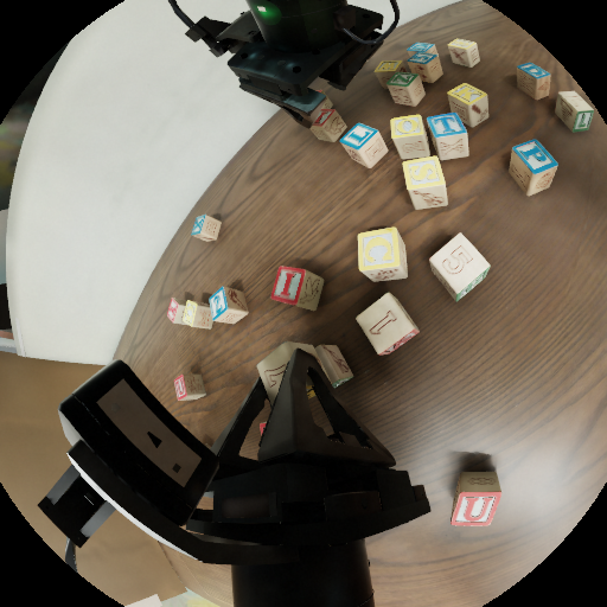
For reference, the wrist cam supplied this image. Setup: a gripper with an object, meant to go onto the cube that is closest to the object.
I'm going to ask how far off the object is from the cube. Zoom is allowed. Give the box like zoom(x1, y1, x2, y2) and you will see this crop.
zoom(250, 310, 370, 430)
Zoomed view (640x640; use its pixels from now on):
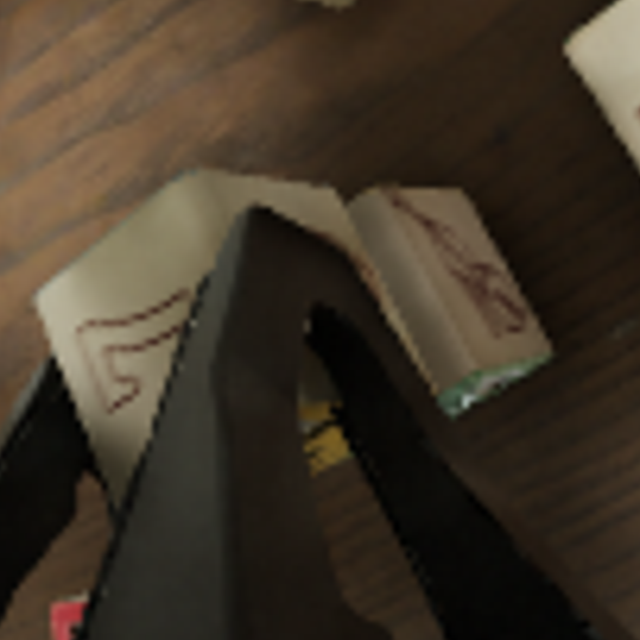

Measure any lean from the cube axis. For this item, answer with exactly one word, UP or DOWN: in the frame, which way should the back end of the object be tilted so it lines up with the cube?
DOWN

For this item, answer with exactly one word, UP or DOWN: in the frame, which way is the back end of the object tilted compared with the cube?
UP

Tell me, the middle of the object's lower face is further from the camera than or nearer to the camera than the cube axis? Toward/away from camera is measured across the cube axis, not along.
nearer

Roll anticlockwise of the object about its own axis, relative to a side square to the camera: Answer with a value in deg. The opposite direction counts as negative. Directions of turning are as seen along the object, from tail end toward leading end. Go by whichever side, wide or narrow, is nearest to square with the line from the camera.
28.7
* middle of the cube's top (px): (339, 331)
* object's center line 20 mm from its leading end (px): (206, 348)
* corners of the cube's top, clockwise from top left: (222, 287), (368, 185), (472, 377), (311, 470)
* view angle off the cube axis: 31.8°
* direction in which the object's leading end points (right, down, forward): [0.60, 0.22, 0.77]
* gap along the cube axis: 11.6 mm
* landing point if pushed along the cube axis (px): (353, 340)
